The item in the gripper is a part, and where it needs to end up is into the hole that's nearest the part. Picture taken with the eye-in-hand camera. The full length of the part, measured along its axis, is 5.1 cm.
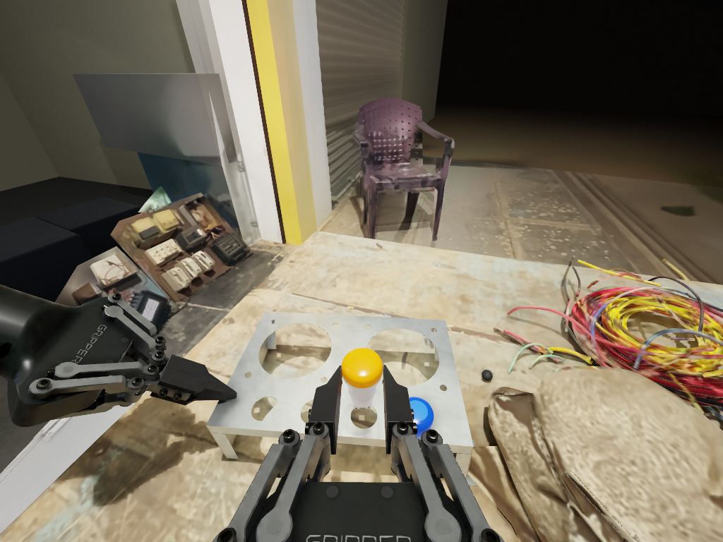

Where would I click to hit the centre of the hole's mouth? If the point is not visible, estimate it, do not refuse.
(363, 415)
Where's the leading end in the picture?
(361, 402)
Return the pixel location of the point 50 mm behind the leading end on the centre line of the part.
(362, 361)
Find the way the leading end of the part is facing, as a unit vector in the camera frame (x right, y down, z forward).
[0.00, 0.80, 0.60]
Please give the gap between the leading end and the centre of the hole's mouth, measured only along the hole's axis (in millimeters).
21.9 mm
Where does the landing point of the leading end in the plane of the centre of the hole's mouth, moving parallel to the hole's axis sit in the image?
(362, 418)
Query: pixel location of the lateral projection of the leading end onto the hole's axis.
(363, 399)
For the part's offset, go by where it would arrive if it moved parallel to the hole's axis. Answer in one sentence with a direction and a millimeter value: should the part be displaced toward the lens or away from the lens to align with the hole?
It should be displaced 2.7 mm away from the lens.
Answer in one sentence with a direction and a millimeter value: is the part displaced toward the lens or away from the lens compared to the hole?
It is displaced 2.7 mm toward the lens.
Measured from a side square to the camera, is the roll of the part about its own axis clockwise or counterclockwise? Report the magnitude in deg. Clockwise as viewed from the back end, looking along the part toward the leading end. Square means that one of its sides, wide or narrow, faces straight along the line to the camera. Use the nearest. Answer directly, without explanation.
Counterclockwise, 5 degrees
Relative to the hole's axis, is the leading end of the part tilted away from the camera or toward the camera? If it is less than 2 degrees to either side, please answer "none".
Away
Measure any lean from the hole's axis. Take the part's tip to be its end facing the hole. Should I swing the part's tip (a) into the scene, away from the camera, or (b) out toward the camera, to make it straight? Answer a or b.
b
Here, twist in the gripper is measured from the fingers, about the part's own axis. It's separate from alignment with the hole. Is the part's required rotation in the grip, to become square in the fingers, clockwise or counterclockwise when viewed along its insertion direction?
Clockwise
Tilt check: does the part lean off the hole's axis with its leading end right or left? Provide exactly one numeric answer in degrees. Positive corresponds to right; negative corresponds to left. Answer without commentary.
0
